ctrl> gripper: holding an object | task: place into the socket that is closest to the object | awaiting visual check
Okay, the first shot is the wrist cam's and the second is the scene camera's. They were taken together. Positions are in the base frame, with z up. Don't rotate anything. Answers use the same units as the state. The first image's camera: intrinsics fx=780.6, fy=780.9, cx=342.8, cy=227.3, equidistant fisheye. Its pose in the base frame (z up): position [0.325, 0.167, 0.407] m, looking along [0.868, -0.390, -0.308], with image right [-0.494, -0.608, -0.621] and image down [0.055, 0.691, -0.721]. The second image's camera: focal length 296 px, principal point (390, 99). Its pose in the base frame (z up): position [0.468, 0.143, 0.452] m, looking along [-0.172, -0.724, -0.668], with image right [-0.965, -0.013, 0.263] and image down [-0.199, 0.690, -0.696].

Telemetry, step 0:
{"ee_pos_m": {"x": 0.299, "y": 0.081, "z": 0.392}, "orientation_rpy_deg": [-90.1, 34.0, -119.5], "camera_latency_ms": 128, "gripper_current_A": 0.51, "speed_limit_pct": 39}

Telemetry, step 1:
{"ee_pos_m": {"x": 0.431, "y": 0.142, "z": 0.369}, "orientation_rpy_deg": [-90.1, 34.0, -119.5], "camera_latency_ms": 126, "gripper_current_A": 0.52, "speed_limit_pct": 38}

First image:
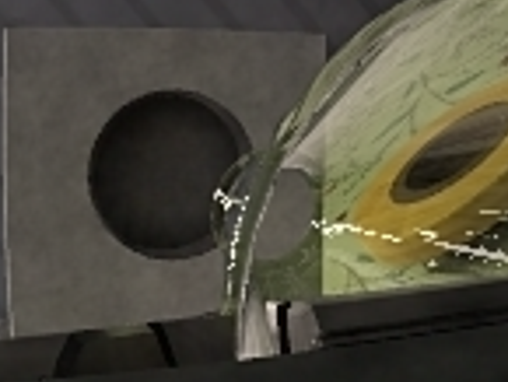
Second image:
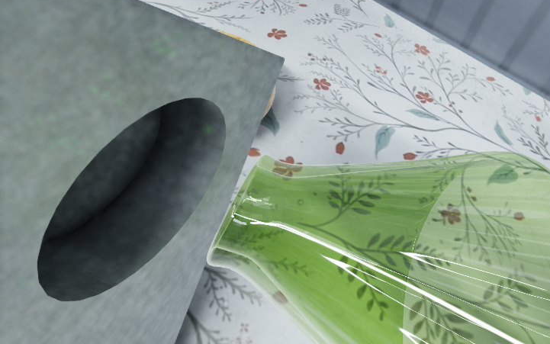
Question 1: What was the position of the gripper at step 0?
{"x": 0.299, "y": 0.081, "z": 0.392}

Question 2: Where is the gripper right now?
{"x": 0.431, "y": 0.142, "z": 0.369}

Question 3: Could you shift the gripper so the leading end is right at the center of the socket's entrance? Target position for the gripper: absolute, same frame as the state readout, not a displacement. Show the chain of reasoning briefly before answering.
Now at {"x": 0.431, "y": 0.142, "z": 0.369}
Move by {"x": 0.010, "y": 0.008, "z": 0.020}
x: 0.431 + 0.010 = 0.441
y: 0.142 + 0.008 = 0.150
z: 0.369 + 0.020 = 0.389
Final answer: {"x": 0.441, "y": 0.150, "z": 0.389}

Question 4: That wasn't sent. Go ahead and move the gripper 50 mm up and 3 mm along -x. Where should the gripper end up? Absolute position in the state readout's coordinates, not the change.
{"x": 0.428, "y": 0.142, "z": 0.419}

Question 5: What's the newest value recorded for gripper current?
0.52 A
